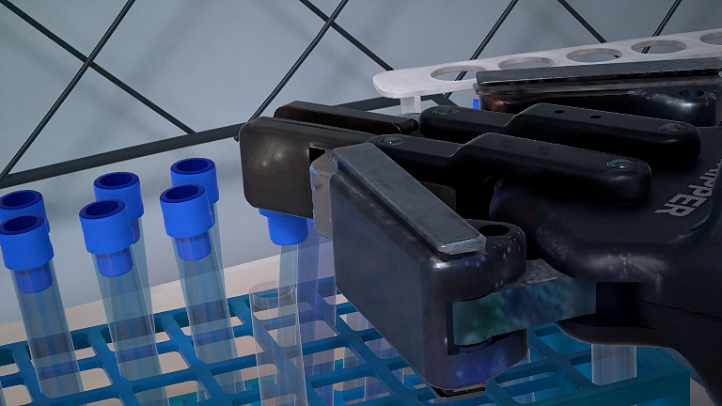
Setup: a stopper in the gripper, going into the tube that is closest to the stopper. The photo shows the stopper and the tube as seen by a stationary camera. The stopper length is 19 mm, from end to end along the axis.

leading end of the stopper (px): [290, 239]
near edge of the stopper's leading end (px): [291, 246]
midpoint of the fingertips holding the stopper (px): [266, 151]
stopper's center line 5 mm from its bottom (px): [287, 220]
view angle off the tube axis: 67°
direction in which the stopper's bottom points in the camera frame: [0.11, 0.93, 0.34]
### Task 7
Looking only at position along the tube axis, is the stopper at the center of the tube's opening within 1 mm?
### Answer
no
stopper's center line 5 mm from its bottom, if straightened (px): [288, 220]
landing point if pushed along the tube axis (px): [294, 285]
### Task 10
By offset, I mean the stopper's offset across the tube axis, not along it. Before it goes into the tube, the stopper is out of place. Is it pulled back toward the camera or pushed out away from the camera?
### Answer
Pushed out
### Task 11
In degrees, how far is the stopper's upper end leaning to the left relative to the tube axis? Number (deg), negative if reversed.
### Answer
2
